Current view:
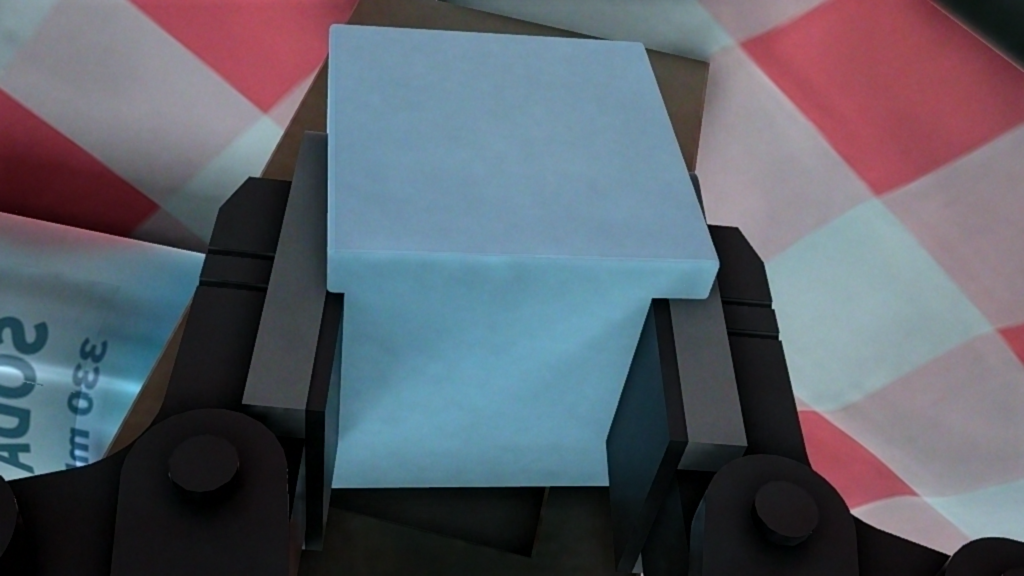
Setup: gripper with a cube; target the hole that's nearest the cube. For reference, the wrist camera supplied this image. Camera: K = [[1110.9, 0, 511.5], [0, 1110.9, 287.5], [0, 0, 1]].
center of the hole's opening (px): (408, 375)
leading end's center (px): (469, 364)
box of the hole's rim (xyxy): [187, 228, 590, 558]
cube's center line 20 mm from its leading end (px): (490, 243)
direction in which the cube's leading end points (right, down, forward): [-0.14, 0.70, 0.70]
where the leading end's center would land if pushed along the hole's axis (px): (468, 374)
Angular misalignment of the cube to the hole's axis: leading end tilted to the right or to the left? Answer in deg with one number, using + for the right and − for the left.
0
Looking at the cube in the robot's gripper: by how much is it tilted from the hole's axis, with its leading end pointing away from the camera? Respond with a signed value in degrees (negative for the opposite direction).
-2
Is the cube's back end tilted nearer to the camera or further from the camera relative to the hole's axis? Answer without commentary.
further
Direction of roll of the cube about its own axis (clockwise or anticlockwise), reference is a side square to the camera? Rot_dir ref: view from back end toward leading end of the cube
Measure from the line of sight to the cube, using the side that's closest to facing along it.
anticlockwise
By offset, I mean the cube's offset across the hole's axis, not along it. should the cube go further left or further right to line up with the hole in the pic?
further left
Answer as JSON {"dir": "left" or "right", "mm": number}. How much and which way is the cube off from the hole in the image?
{"dir": "right", "mm": 7.2}
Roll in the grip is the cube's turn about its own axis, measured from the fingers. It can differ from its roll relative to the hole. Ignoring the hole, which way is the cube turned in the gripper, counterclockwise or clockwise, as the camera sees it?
It's turned counterclockwise in the gripper.
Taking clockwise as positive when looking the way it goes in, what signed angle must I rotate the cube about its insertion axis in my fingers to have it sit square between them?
6°
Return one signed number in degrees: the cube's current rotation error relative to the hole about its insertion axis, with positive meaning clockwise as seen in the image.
-18
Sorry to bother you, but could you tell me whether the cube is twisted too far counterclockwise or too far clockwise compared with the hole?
Counterclockwise
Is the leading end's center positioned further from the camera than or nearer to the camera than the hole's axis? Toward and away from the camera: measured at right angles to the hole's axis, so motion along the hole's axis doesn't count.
further
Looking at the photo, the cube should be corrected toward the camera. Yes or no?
Yes
